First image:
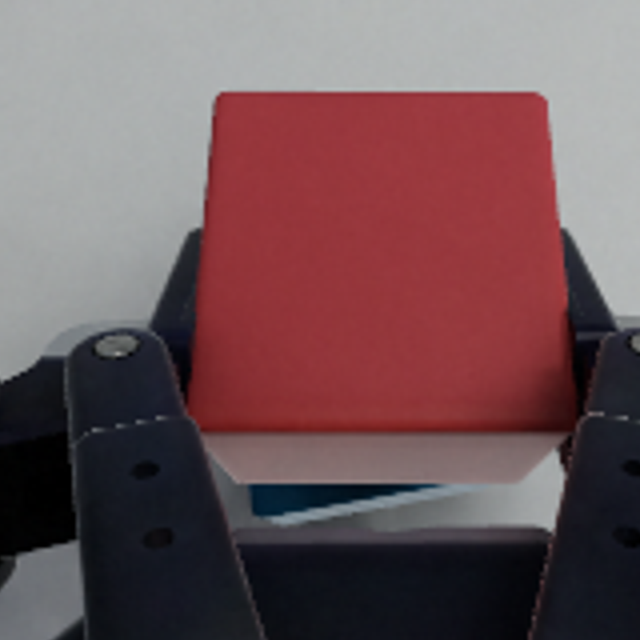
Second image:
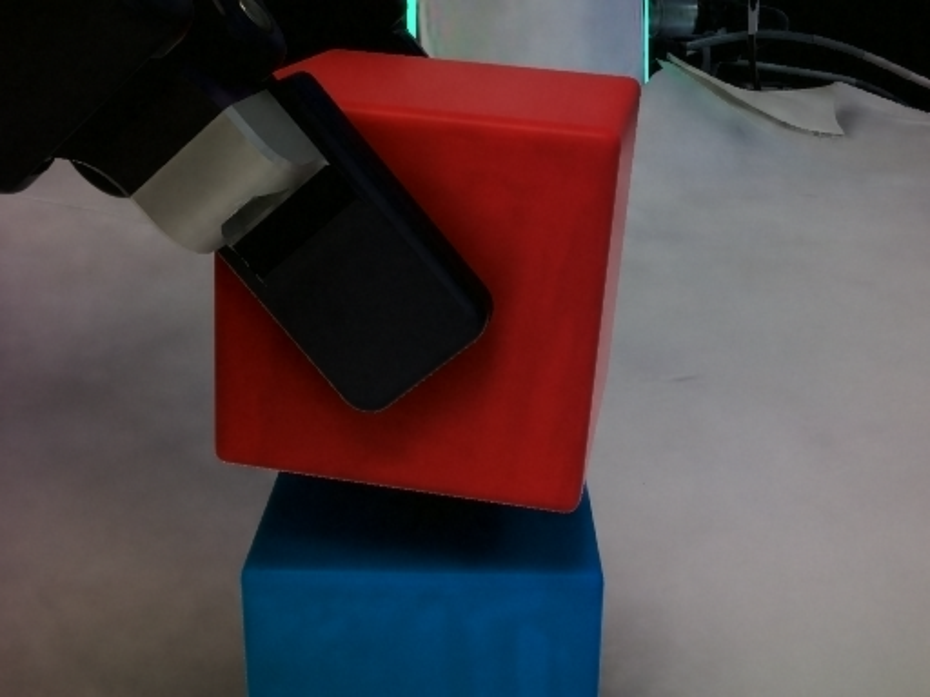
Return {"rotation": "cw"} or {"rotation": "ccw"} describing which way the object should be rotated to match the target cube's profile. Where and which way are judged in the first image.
{"rotation": "ccw"}
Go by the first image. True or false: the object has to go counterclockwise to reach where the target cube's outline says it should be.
True.
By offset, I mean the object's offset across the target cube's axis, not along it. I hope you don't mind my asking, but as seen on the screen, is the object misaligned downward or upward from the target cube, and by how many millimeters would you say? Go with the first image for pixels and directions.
Upward, 0.8 mm
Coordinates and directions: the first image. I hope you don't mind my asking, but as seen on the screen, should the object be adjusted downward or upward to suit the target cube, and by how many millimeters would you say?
Downward, 0.8 mm
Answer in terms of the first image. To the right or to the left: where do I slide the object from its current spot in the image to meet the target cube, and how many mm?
To the left, 3.1 mm
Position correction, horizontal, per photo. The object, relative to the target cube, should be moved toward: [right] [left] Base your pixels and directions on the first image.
Left
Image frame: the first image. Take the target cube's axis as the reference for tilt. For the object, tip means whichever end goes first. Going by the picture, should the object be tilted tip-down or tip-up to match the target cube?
tip-up
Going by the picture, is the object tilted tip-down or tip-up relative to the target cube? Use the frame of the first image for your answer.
tip-down
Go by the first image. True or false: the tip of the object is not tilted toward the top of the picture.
True
